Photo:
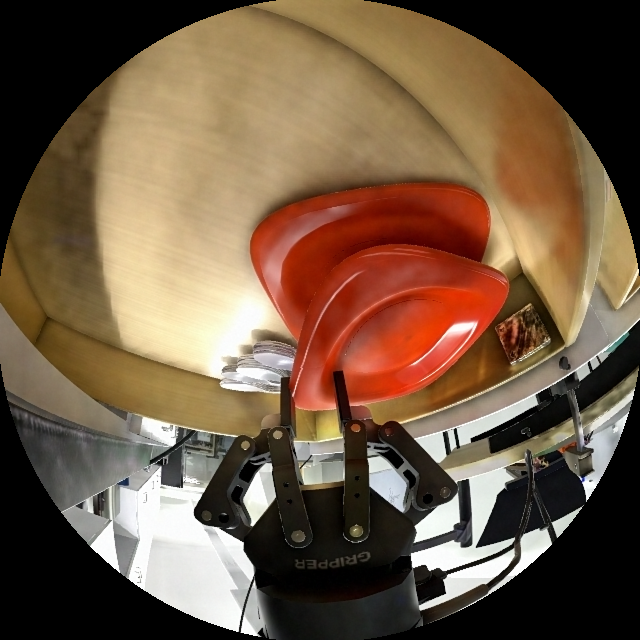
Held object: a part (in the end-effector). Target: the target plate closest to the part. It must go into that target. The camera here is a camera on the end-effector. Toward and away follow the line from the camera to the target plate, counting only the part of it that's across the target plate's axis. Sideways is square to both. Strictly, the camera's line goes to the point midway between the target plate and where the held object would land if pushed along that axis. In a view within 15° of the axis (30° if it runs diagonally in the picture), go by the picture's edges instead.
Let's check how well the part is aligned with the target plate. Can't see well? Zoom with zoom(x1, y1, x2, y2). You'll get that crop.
zoom(210, 110, 530, 430)
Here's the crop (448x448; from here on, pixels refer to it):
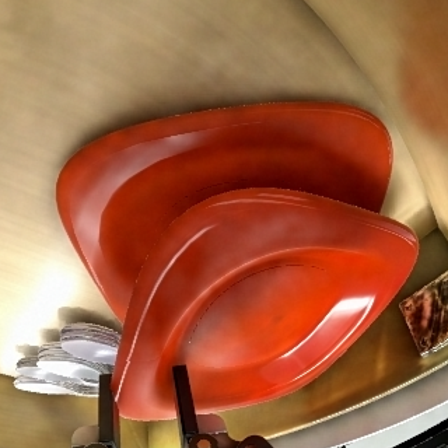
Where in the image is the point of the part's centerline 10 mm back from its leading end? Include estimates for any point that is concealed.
(272, 338)
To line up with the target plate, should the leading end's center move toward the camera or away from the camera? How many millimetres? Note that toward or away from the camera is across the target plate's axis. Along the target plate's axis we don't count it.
17.3 mm toward
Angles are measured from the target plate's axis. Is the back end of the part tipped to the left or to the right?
right
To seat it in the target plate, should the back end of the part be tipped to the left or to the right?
left
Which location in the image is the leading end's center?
(264, 322)
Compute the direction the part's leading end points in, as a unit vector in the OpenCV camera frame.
[-0.22, -0.72, 0.66]
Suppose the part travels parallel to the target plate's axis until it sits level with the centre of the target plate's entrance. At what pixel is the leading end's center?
(251, 278)
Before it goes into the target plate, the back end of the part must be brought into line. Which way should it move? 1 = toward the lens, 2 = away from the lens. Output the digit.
2
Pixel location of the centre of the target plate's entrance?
(241, 261)
